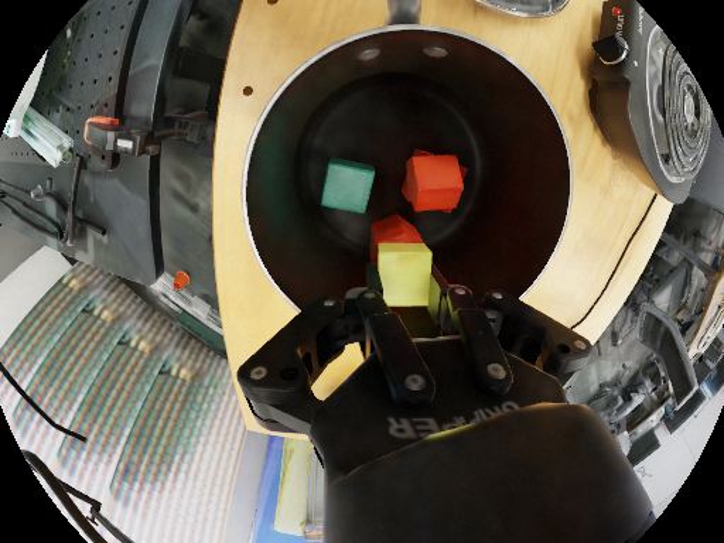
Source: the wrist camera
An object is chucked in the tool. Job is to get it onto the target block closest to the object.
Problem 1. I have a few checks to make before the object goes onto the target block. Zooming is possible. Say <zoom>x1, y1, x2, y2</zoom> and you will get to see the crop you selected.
<zoom>330, 170, 480, 320</zoom>
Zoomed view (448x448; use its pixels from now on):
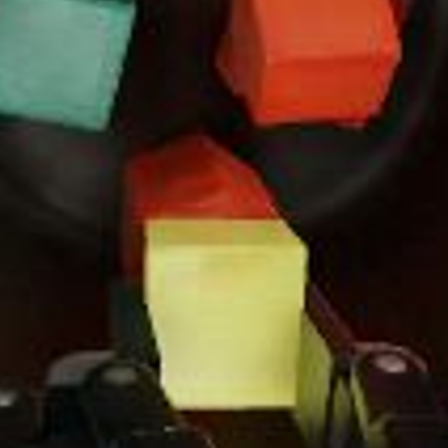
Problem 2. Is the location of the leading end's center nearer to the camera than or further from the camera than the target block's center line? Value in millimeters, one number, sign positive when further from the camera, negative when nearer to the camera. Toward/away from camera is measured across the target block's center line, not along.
-2.7
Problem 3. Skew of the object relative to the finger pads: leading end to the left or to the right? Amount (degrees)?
5° right
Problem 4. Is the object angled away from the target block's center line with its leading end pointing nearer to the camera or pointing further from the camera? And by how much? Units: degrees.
16° further
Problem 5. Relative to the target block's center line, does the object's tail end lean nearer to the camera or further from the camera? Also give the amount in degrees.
16° nearer
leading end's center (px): (213, 290)
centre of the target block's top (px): (209, 270)
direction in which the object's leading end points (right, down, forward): [0.06, -0.29, 0.96]
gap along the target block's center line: 13.1 mm
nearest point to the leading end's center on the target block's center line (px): (218, 299)
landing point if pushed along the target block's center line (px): (204, 261)
